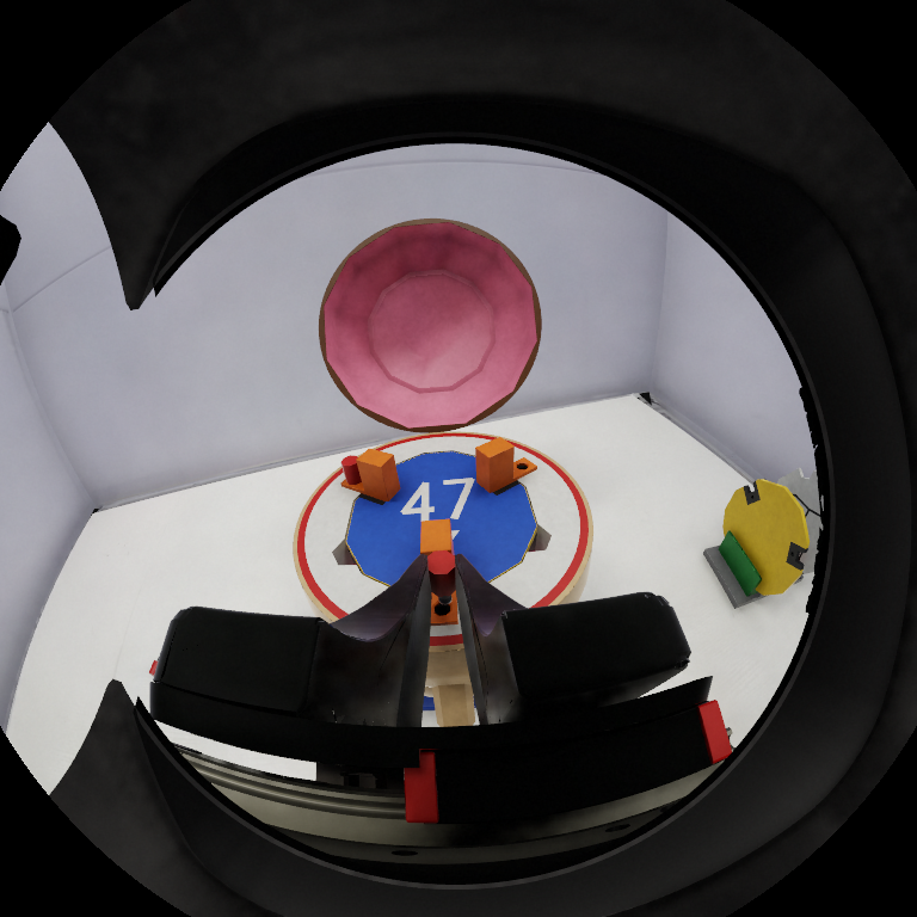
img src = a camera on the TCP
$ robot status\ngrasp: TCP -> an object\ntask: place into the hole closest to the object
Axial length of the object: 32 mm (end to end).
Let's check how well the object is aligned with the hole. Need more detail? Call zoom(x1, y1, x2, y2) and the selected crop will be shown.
zoom(380, 530, 500, 650)
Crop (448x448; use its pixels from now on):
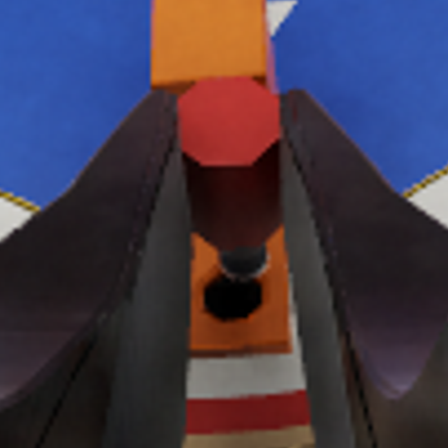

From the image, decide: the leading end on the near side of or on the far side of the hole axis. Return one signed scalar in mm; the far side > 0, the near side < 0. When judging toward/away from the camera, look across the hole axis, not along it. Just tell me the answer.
-0.7

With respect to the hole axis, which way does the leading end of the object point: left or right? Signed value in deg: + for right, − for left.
-1.0

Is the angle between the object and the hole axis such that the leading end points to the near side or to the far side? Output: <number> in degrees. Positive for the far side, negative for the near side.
1.2

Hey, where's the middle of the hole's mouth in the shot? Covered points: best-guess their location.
(231, 292)

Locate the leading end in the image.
(245, 273)

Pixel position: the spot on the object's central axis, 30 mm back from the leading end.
(227, 127)

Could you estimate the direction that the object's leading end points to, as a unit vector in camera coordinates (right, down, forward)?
[0.04, 0.81, 0.59]

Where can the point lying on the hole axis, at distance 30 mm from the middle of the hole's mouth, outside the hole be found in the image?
(206, 149)

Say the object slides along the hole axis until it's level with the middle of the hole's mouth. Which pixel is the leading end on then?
(248, 293)
